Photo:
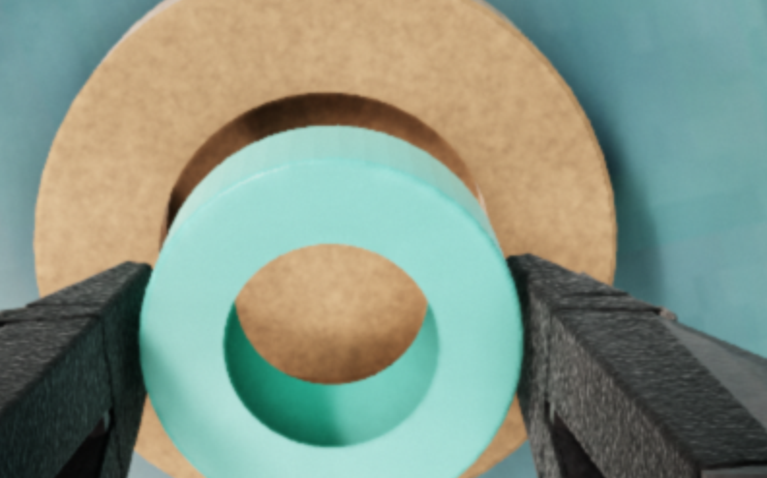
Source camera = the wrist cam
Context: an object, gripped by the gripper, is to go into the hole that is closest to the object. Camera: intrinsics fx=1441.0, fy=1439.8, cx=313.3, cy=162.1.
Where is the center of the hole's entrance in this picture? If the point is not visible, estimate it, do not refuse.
(325, 255)
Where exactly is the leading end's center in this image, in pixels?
(331, 293)
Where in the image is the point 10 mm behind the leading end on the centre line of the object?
(331, 320)
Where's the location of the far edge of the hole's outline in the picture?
(332, 409)
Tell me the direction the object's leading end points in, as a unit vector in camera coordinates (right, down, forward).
[0.01, -0.22, 0.97]
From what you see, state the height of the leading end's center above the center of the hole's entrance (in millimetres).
22.5 mm
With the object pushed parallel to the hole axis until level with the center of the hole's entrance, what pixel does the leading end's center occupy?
(328, 239)
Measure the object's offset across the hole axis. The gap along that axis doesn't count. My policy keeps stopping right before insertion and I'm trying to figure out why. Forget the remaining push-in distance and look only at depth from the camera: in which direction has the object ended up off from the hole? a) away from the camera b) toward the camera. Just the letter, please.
b
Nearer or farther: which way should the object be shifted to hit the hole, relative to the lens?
Farther
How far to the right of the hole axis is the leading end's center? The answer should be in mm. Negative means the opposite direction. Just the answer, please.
0.5
